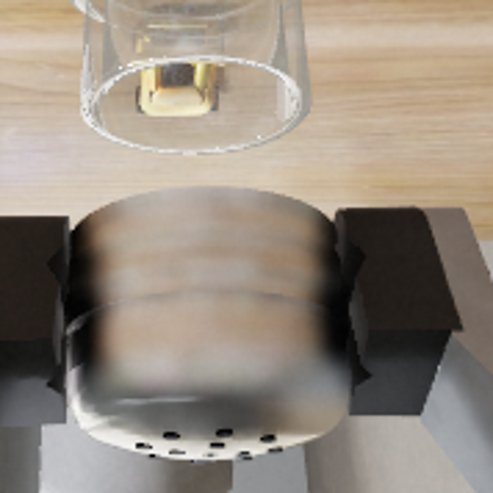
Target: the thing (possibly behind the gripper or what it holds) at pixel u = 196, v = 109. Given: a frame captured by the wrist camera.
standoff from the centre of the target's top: 16.6 mm
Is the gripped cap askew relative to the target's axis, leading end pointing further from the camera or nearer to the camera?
further
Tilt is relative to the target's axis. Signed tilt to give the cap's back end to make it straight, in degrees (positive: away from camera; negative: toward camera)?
+5°
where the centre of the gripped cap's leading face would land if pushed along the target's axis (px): [197, 122]
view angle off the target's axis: 64°
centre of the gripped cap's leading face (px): [203, 246]
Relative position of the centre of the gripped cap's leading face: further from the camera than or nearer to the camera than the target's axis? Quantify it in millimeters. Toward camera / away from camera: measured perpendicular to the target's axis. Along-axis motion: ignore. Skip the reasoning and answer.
3.9 mm further
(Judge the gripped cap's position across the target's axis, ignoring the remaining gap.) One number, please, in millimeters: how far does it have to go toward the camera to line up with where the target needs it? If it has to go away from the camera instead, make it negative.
+3.9 mm
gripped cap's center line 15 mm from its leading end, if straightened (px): [208, 380]
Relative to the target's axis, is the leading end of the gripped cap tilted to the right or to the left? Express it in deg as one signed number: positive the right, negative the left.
0
